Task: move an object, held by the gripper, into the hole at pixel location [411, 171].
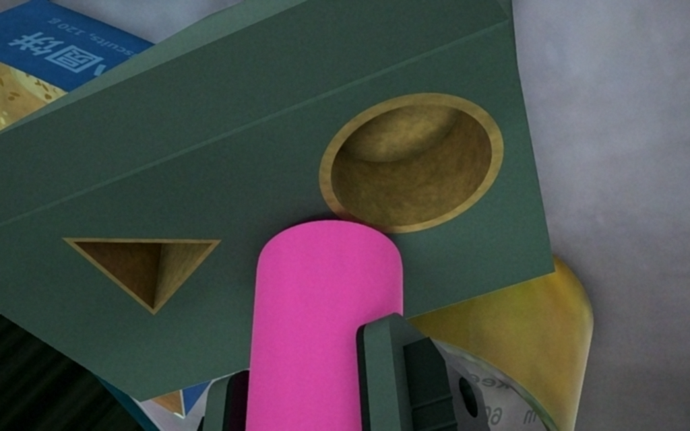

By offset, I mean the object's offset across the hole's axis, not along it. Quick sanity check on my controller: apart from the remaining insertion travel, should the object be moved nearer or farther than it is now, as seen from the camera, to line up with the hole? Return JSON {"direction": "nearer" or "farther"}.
{"direction": "nearer"}

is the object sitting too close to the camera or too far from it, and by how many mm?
too far from the camera, 18.6 mm

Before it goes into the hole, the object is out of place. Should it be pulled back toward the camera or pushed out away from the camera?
Pulled back

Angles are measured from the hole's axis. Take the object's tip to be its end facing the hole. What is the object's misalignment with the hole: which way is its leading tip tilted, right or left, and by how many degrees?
Right, 6 degrees

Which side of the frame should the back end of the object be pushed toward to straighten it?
Right

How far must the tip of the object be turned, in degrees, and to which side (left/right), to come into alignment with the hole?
6 degrees, left

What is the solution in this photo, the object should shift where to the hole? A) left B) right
B

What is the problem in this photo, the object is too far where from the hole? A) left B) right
A
